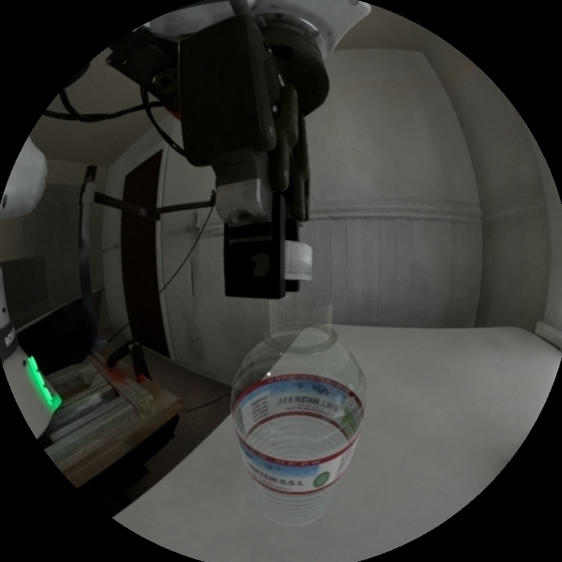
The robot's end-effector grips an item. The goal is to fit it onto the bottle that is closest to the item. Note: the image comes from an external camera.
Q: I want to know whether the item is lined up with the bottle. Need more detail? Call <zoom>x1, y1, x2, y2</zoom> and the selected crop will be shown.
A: <zoom>200, 240, 360, 400</zoom>
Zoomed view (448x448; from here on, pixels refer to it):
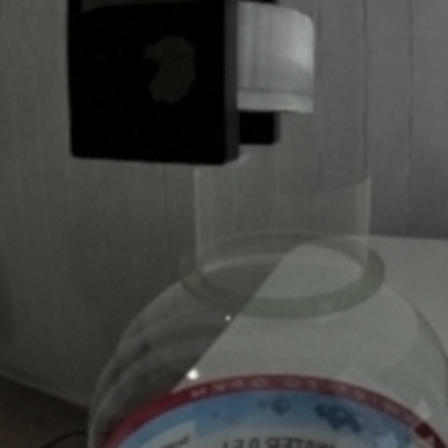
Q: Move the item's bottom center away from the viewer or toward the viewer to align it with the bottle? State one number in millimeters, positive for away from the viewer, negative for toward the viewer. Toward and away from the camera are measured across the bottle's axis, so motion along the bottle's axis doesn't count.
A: -10
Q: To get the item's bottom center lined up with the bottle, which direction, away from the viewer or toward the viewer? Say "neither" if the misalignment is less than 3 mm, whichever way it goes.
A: toward
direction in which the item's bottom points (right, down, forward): [-0.03, 1.00, -0.01]
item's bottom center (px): [220, 109]
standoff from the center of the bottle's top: 21 mm
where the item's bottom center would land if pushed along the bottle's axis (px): [223, 237]
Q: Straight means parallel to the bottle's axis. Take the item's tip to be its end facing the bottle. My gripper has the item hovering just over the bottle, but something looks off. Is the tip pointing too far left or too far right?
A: Too far left.
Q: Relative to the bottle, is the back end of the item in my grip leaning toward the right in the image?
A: Yes
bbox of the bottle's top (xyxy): [178, 227, 385, 308]
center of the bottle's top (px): [282, 261]
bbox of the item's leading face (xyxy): [128, 106, 312, 112]
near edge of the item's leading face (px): [215, 108]
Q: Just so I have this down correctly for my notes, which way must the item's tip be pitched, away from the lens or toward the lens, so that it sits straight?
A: Away
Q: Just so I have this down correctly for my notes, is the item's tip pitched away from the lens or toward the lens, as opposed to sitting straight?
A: Toward
